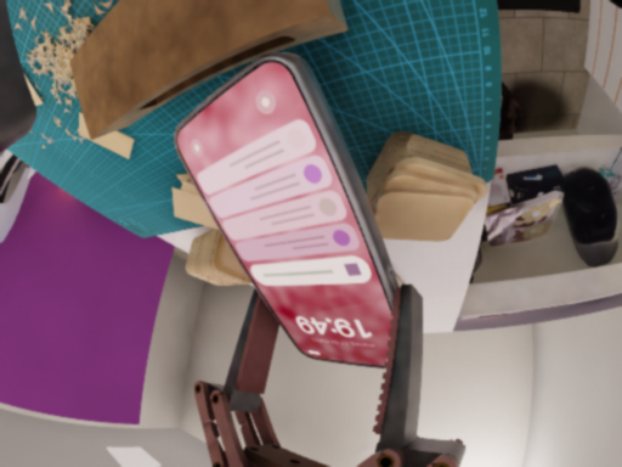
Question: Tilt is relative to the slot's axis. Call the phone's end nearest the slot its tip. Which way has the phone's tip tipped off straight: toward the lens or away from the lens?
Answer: Away from the lens, by 7°.
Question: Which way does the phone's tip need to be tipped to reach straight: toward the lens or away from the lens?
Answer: Toward the lens, by 7°.
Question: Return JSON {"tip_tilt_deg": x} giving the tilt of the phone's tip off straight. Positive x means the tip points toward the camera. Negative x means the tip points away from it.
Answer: {"tip_tilt_deg": -7}
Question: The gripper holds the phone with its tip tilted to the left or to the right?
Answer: The tip is tilted to the left.
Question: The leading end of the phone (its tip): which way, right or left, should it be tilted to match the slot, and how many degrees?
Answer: Right, 8°
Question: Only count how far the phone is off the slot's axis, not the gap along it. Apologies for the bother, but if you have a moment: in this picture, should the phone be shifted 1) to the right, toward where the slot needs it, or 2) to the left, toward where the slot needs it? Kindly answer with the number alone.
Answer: 2
